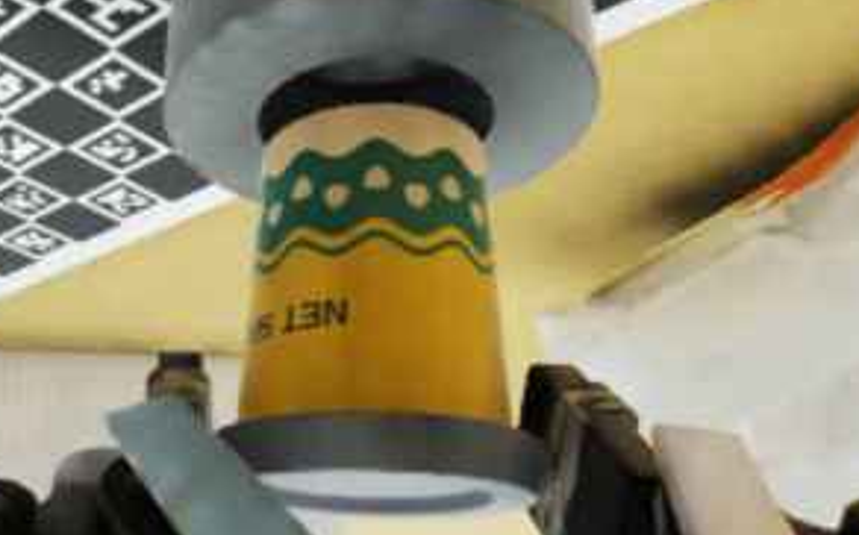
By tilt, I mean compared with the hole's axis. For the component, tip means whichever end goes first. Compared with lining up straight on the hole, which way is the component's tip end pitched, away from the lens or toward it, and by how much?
Toward the lens, 3.5°
